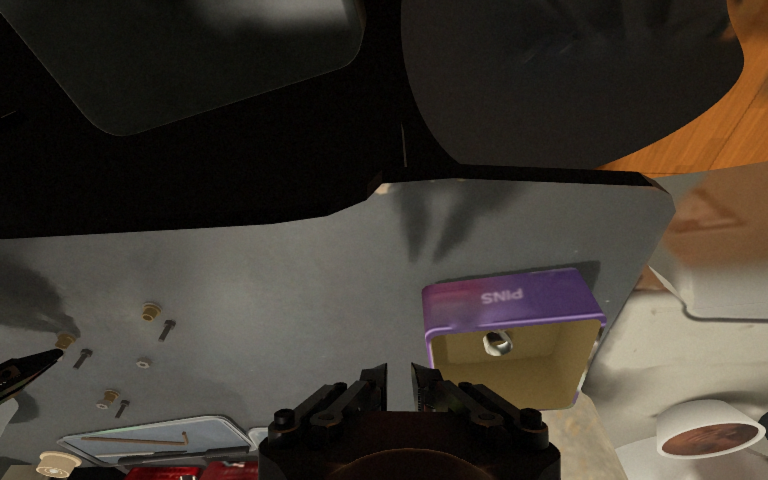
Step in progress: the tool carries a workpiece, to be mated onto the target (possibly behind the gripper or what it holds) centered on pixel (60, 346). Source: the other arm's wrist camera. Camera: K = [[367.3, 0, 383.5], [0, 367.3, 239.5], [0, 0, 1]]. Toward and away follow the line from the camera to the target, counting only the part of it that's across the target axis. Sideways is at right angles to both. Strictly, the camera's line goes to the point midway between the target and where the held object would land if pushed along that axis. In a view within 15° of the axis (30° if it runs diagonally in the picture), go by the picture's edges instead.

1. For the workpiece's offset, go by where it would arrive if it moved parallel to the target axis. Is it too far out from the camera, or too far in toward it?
Too far in toward the camera, 4.8 mm.
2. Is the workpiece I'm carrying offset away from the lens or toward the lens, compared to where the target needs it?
It's offset toward the lens.
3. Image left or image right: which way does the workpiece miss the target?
Image right
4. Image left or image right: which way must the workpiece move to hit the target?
Image left
